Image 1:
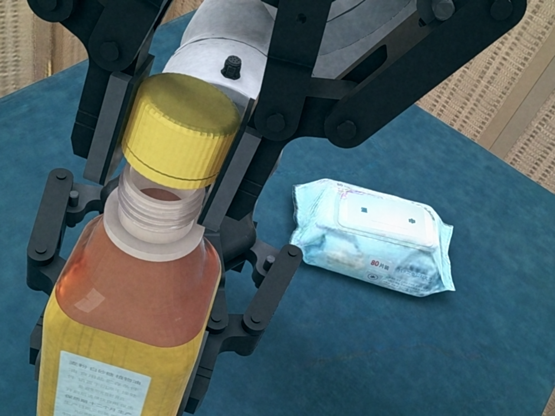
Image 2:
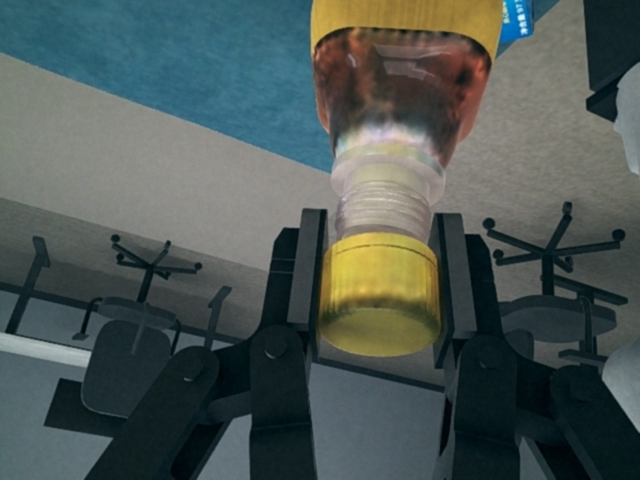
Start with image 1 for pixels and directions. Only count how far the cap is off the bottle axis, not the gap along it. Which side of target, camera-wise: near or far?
Far.
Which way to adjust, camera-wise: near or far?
Near.
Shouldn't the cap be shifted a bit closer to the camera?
Yes
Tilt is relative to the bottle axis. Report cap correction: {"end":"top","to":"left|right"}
{"end":"top","to":"left"}
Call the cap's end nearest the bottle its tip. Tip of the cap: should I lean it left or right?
Right.
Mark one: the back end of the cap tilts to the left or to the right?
right
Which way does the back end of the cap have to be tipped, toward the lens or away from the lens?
Toward the lens
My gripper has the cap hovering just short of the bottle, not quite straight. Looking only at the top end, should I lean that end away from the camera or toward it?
Toward the camera.
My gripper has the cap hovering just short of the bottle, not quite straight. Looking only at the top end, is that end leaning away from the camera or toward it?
Away from the camera.
